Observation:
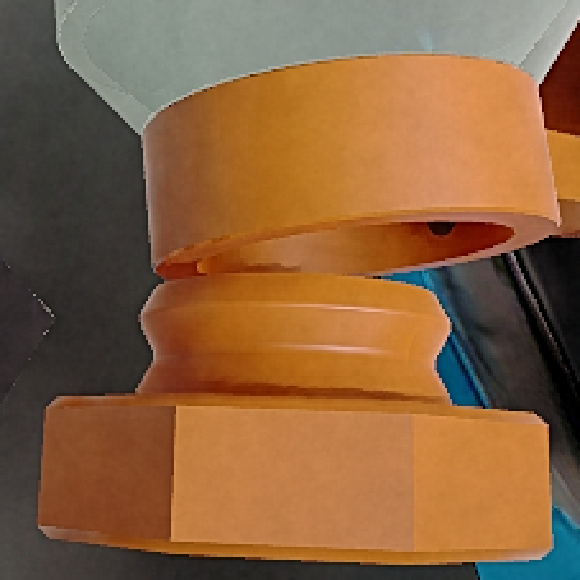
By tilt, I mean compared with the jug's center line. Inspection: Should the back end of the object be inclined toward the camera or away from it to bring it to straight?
The back end should be inclined 1.7° away from the camera.
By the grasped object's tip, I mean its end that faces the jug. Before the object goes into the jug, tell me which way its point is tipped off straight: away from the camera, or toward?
Away
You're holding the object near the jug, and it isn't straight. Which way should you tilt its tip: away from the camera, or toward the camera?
toward
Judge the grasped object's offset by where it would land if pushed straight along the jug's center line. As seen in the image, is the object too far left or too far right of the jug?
Too far left
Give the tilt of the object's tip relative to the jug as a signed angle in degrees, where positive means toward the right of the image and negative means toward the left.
+7.2°
